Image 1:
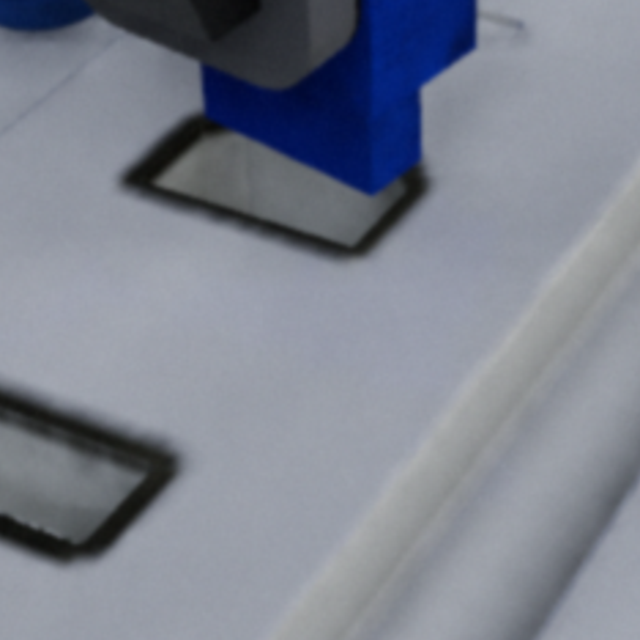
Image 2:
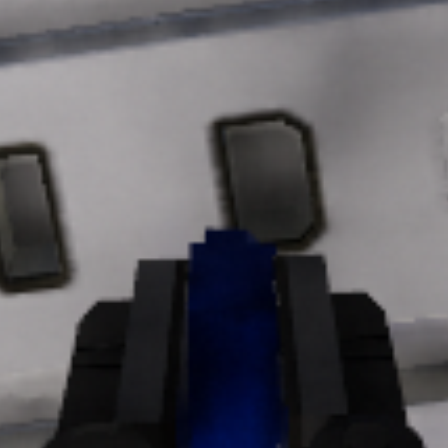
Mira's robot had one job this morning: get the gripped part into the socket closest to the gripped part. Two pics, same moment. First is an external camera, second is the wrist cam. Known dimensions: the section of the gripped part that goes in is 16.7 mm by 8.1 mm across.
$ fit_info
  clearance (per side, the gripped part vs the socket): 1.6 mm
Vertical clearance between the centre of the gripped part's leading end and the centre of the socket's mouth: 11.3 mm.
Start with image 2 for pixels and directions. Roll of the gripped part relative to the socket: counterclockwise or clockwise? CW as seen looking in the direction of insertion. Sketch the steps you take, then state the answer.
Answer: Across its leading end, its midline runs from (202, 281) to (258, 281)
Matched to the socket, that would run from (202, 285) to (258, 277)
So it's rolled about 10° clockwise
Answer: clockwise
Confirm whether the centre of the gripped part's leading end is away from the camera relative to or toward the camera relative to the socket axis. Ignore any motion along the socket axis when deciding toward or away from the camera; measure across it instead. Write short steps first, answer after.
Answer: Image 2: leading end at (230, 281), socket at (269, 184)
Image 1: leading end at (320, 132), socket at (283, 174)
Let g be the gap along the axis, d the offset away from image 2's camera, and s the offset to the right in image 2
s ≈ -6.2 mm
In image 2 it looks 13.0 mm out along the axis: 0.44 g + 0.9 d + 0.03 s = 13.0
In image 1 it looks 2.9 mm out along the axis: 0.81 g - 0.38 d + 0.45 s = 2.9
Solving: g = 11.3 mm, d = 9.1 mm
Answer: away
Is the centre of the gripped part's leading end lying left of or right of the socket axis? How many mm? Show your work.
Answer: Leading end at (230, 281), socket at (269, 184)
Gap along the axis ≈ 11.3 mm
Pushed straight in, it lands at (230, 242)
Its miss has a component of 41.5 px left
Scale that way ≈ 6.74 px/mm
Offset = 41.5 / 6.74 = 6.2 mm
Answer: 6.2 mm left
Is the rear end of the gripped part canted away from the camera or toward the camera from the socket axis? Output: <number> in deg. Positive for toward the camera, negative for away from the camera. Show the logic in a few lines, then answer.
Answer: If it were straight, the gripped part would be seen about 30° from end-on
It's seen about 30° from end-on
Its rear end leans 30 - 30 = 0°
Answer: 0
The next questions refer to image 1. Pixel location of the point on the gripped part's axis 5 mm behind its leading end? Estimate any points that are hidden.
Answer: (318, 77)
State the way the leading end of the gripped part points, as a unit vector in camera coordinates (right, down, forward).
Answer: [-0.03, 0.85, 0.52]
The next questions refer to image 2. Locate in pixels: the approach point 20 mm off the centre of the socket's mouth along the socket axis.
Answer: (274, 252)
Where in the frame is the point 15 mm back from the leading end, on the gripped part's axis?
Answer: (232, 339)
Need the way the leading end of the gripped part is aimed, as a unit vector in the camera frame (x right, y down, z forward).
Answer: [-0.05, -0.25, 0.97]
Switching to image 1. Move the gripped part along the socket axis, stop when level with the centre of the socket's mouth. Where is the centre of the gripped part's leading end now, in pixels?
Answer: (326, 251)
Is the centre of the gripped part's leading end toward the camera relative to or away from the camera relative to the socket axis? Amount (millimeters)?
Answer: 10.5 mm toward
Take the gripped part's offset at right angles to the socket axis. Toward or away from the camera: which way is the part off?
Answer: Toward the camera
